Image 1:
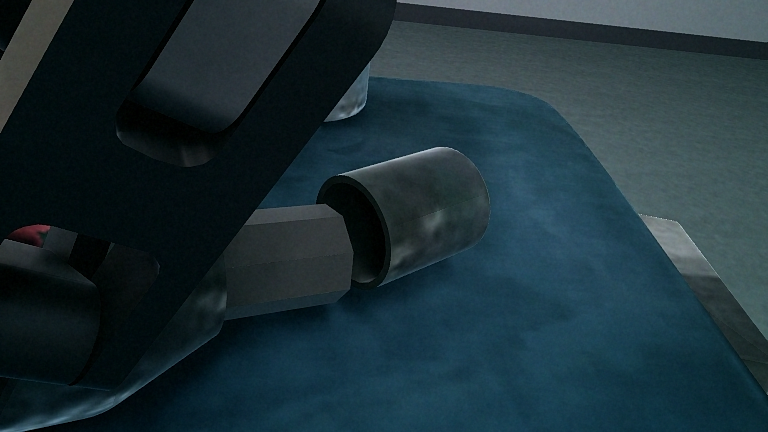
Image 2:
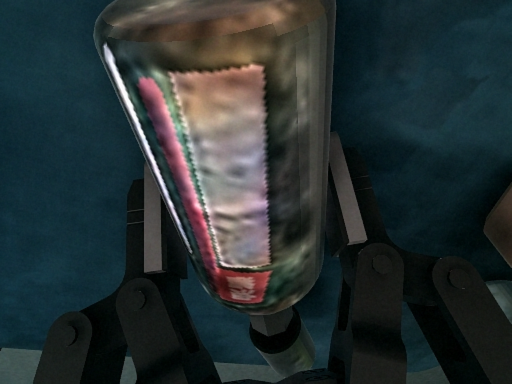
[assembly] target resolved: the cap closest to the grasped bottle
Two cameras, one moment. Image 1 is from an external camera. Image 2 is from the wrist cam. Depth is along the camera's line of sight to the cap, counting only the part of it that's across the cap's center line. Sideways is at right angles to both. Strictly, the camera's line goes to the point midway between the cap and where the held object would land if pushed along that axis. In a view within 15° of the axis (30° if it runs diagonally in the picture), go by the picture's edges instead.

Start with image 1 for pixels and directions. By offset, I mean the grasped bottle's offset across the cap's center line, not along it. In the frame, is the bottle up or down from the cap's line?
It's down from the line in the frame.
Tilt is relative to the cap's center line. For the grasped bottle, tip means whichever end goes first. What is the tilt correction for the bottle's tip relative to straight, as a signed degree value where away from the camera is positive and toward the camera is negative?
+7°
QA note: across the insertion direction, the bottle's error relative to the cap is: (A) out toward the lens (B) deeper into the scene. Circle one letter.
B
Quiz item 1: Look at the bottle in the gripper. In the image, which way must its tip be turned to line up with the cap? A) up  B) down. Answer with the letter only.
A
